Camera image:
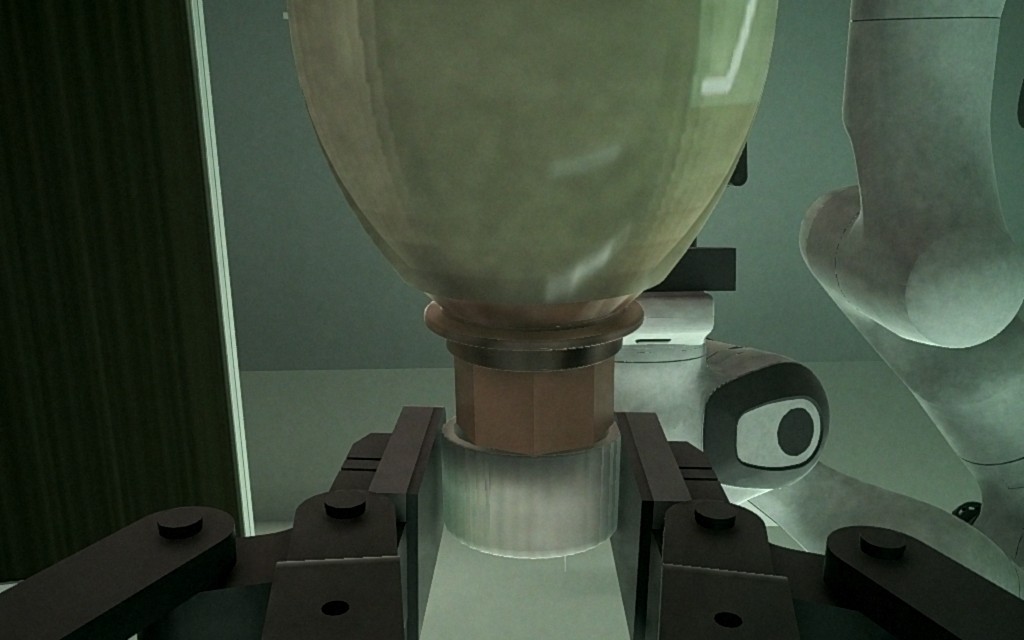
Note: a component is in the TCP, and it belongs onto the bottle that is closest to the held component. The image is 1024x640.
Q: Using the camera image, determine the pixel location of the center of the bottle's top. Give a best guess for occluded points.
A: [535, 423]
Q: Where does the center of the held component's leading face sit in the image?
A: [531, 427]
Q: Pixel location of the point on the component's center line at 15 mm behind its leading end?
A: [531, 517]
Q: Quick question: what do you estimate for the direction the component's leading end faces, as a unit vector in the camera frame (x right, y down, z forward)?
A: [0.00, -0.99, -0.17]
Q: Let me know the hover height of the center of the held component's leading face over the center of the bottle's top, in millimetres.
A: 3.5 mm
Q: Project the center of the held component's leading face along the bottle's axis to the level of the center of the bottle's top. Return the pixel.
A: [531, 406]
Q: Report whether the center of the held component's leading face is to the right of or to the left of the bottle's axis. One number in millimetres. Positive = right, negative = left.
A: -0.6
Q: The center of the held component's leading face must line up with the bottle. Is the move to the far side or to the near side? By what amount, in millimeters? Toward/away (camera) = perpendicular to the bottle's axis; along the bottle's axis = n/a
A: Near side, 6.7 mm
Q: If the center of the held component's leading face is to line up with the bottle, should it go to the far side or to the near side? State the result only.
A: Near side
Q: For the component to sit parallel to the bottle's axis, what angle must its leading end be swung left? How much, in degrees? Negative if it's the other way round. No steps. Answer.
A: 1
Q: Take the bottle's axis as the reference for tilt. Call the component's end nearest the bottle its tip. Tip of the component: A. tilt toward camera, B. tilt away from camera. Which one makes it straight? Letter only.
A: A
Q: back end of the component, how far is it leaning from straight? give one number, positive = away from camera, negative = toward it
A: -6°
